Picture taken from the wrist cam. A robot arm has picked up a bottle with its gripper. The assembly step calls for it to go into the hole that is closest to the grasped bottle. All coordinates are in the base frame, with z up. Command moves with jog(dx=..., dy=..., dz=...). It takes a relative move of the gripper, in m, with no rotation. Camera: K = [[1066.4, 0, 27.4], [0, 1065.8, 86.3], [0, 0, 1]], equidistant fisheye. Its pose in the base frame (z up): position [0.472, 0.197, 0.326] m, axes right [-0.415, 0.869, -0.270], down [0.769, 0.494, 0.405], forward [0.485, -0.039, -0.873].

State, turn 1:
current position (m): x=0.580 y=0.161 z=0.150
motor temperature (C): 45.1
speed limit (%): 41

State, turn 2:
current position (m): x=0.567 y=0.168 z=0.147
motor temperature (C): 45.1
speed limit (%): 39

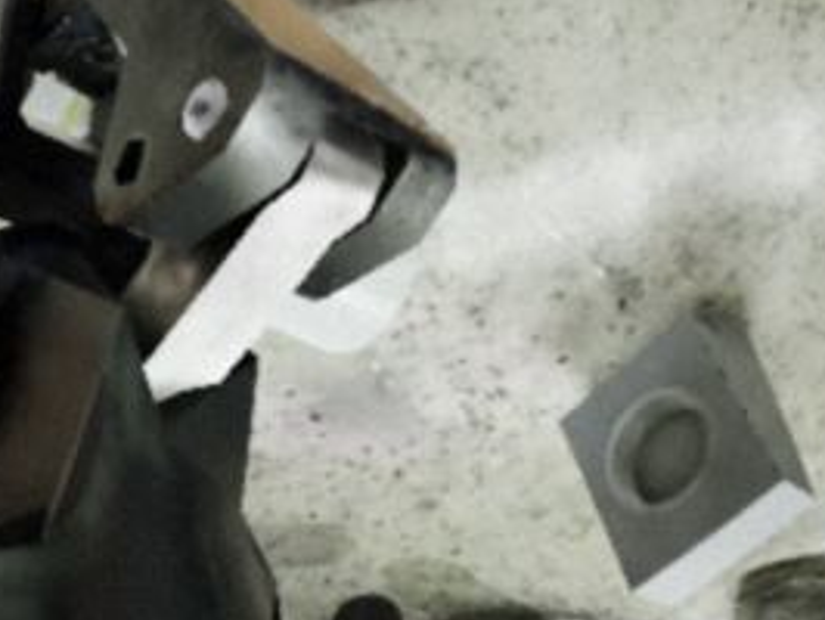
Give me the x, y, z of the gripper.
x=0.567 y=0.168 z=0.147
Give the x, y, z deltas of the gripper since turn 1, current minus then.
x=-0.013 y=0.007 z=-0.003
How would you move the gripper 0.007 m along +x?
jog(dx=0.007, dy=0.000, dz=0.000)
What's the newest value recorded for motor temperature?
45.1 C
